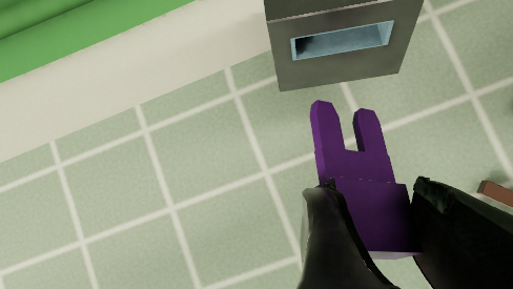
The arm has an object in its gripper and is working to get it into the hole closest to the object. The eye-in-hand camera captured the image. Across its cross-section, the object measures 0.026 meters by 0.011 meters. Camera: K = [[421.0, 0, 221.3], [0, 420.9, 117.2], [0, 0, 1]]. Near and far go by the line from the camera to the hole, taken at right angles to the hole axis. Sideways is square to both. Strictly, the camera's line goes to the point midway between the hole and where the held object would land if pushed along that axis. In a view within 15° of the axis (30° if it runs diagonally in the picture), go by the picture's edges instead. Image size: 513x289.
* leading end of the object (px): (343, 106)
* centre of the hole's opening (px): (340, 41)
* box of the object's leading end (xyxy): [308, 97, 376, 114]
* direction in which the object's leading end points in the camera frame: [-0.04, -0.88, 0.46]
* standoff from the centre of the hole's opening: 13 mm
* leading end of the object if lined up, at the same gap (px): (348, 79)
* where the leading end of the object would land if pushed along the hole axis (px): (335, 72)
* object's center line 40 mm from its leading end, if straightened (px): (369, 231)

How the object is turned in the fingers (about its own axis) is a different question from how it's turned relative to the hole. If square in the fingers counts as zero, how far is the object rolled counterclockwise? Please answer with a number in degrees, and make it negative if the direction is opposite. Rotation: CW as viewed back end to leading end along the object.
-21

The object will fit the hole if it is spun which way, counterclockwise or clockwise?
counterclockwise

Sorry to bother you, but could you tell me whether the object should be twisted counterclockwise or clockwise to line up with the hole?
Counterclockwise

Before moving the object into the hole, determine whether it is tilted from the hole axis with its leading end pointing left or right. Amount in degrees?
0°

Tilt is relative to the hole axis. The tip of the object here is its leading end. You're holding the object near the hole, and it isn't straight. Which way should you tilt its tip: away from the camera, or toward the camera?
toward

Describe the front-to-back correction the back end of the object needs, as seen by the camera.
Leaning away from the camera

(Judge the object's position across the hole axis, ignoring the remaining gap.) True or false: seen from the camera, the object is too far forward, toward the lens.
False

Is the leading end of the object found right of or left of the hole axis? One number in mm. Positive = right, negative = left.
-3

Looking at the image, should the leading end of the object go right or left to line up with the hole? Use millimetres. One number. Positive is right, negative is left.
3
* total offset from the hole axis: 19 mm
